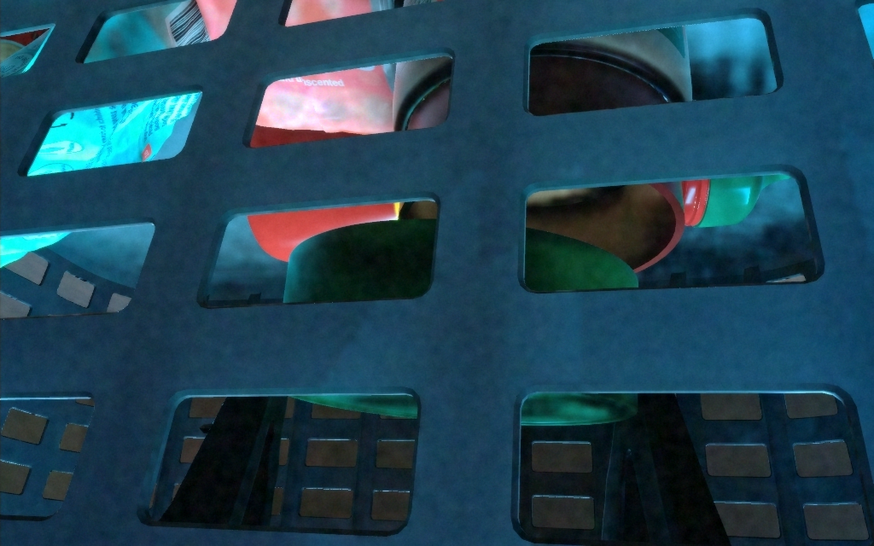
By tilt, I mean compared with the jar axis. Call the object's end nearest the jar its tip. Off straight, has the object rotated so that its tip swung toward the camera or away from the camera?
Toward the camera
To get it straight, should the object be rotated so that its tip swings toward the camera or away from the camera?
Away from the camera
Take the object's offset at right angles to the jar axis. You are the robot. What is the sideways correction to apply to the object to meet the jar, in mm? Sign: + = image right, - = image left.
+15.1 mm
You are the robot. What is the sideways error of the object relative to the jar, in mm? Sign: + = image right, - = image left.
-15.1 mm
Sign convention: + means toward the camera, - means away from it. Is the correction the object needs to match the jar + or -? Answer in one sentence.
The correction is -.
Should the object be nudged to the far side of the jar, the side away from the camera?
Yes
